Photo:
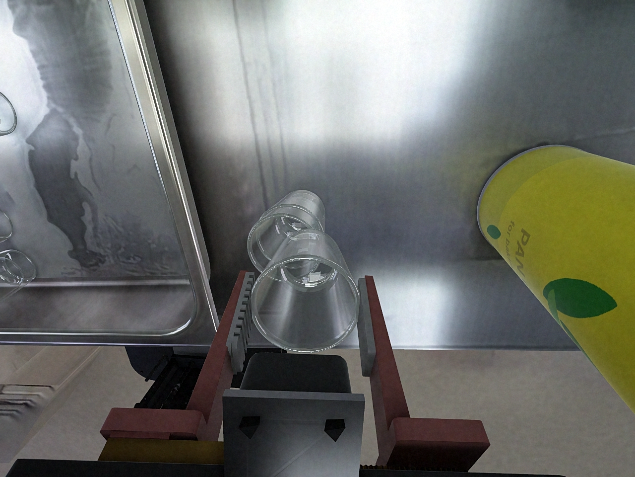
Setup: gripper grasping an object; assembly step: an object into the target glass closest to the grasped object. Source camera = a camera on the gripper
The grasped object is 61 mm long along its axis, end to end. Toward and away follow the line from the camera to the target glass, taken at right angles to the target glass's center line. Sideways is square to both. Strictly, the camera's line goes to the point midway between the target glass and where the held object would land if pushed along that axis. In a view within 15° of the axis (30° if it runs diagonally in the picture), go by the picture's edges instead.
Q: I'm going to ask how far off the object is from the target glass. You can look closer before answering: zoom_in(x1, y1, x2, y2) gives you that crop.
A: zoom_in(180, 140, 410, 370)
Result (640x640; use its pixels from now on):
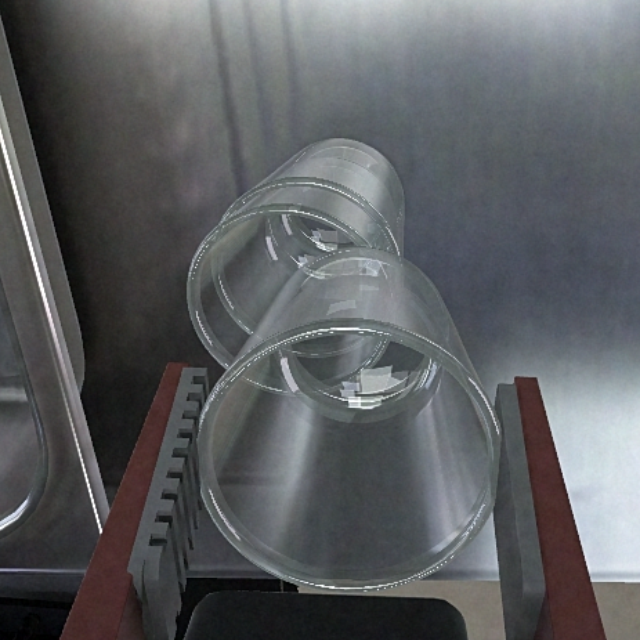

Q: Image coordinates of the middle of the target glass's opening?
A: [289, 306]

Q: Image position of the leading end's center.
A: [359, 327]

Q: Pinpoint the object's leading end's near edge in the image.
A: [391, 250]

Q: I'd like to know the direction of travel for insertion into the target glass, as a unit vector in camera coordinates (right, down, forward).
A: [0.12, -0.41, 0.90]

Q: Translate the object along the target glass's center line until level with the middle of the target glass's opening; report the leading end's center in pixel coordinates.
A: [366, 305]

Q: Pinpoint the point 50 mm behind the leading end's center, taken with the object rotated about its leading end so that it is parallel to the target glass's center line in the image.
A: [319, 457]

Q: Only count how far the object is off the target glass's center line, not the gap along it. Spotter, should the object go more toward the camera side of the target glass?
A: No

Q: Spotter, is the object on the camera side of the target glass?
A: Yes

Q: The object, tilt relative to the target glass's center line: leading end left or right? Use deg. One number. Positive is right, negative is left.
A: -4

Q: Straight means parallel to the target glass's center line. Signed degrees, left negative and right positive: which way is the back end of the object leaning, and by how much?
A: +4°

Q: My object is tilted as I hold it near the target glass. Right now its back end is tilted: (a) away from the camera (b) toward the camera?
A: b

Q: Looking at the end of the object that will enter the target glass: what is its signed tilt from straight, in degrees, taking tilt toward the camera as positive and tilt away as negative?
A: -7°
